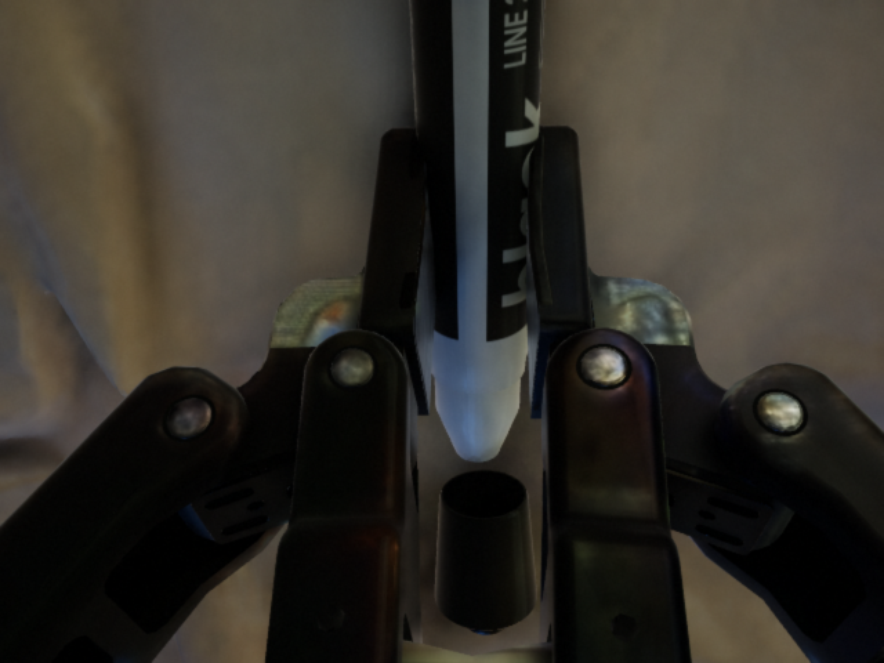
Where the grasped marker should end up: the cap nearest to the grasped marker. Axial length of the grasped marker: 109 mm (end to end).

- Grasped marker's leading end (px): (477,446)
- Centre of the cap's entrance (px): (483,493)
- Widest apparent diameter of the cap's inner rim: 82 px
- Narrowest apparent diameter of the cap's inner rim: 47 px
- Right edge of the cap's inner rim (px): (525,493)
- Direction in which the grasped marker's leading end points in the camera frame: [0.02, 0.83, 0.56]
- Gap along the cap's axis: 8 mm
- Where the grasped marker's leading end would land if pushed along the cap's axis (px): (478,484)
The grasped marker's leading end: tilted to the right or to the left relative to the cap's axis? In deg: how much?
1° left
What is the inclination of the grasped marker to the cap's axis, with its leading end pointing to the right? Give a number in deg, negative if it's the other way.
-1
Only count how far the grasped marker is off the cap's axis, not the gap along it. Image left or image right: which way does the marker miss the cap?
Image left
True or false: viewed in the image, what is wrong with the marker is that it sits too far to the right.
False
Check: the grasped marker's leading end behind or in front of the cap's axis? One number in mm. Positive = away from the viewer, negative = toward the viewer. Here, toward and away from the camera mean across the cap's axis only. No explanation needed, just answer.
3
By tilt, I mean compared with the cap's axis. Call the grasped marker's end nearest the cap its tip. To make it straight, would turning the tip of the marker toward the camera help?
Yes
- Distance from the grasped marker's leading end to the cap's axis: 3 mm
